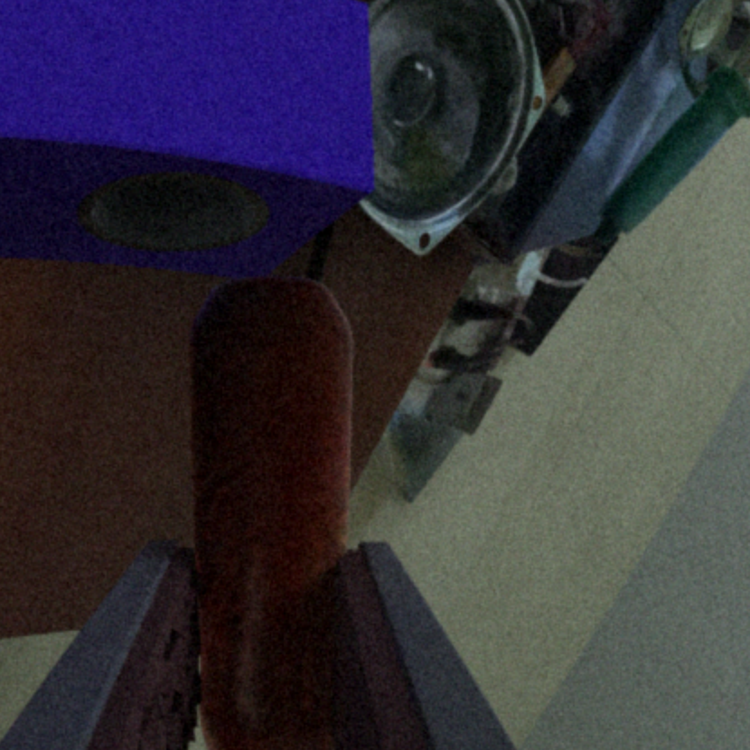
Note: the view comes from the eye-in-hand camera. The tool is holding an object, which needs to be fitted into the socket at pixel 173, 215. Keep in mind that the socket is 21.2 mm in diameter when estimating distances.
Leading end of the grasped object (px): (271, 281)
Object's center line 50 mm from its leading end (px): (266, 706)
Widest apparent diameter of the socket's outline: 163 px
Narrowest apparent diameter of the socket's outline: 67 px
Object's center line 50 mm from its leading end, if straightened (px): (270, 728)
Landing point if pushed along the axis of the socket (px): (272, 164)
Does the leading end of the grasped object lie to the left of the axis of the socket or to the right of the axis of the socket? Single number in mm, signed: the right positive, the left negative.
+12
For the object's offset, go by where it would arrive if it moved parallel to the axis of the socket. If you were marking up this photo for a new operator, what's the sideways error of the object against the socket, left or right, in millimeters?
Right, 12 mm
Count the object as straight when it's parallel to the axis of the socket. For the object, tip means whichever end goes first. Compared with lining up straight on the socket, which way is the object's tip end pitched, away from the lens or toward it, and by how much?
Toward the lens, 12°
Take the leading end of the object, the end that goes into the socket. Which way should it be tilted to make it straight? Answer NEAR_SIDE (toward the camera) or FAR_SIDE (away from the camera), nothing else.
FAR_SIDE
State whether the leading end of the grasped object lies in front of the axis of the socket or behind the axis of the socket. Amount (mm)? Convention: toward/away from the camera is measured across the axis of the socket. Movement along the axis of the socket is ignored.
In front, 15 mm
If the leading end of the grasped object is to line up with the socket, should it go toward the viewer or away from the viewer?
Away
